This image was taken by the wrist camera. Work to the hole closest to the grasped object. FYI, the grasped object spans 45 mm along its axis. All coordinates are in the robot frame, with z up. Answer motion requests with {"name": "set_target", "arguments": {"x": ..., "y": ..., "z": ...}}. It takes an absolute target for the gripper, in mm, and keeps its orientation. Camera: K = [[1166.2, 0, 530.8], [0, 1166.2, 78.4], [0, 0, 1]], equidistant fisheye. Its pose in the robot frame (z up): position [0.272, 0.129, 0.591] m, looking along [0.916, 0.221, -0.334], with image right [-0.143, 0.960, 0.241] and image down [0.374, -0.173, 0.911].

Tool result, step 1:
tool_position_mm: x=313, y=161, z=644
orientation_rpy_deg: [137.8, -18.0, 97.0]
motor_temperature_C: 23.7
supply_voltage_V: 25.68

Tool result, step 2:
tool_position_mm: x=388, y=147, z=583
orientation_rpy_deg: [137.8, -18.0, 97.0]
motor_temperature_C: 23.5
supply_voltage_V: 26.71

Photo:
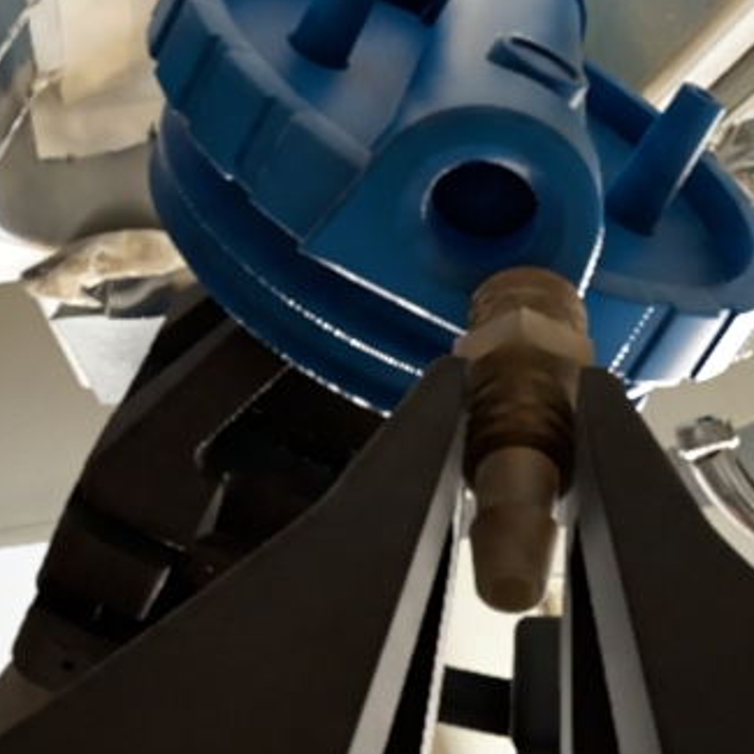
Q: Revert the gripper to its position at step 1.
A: {"name": "set_target", "arguments": {"x": 313, "y": 161, "z": 644}}
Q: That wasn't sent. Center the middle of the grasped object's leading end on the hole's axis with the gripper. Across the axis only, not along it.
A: {"name": "set_target", "arguments": {"x": 383, "y": 143, "z": 574}}
